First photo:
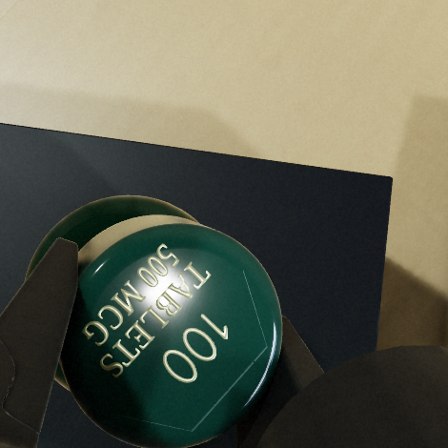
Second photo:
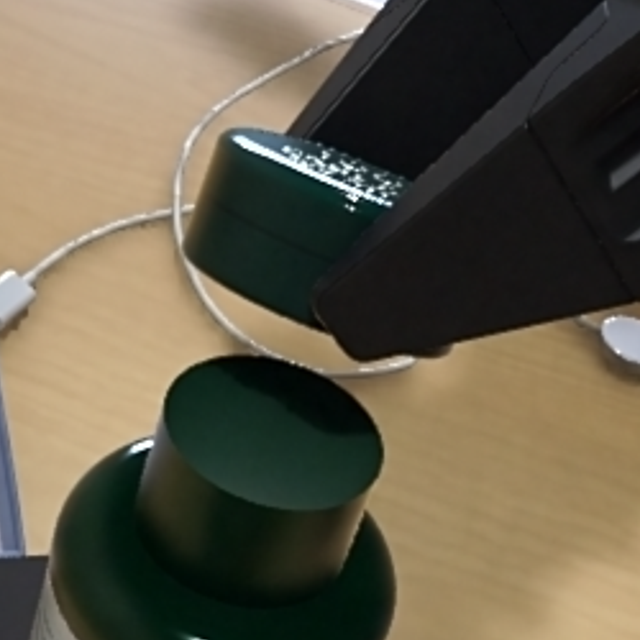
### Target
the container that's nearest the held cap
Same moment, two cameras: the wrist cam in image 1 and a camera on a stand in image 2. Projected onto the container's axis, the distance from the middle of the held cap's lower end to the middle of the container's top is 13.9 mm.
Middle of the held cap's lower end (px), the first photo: (154, 316)
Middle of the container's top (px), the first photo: (113, 286)
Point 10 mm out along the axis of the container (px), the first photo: (108, 280)
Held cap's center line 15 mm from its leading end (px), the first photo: (173, 336)
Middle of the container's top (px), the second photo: (275, 429)
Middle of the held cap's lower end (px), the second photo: (316, 300)
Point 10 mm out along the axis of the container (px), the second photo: (294, 374)
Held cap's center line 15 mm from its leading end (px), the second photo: (355, 198)
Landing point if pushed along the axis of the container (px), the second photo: (290, 376)
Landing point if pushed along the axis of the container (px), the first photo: (159, 321)
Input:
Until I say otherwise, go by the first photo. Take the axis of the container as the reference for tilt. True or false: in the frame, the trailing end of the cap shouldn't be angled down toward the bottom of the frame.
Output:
True
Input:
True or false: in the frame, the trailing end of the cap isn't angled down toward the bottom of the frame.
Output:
False
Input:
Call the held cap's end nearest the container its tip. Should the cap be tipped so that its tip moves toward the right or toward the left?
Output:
Its tip should move toward the right.
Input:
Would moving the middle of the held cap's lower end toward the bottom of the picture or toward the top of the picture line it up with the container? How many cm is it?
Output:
Up, 0.74 cm
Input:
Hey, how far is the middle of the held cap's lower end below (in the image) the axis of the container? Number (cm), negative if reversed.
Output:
0.74
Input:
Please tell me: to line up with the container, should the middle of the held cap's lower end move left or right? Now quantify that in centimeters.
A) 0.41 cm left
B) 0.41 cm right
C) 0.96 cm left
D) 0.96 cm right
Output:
C
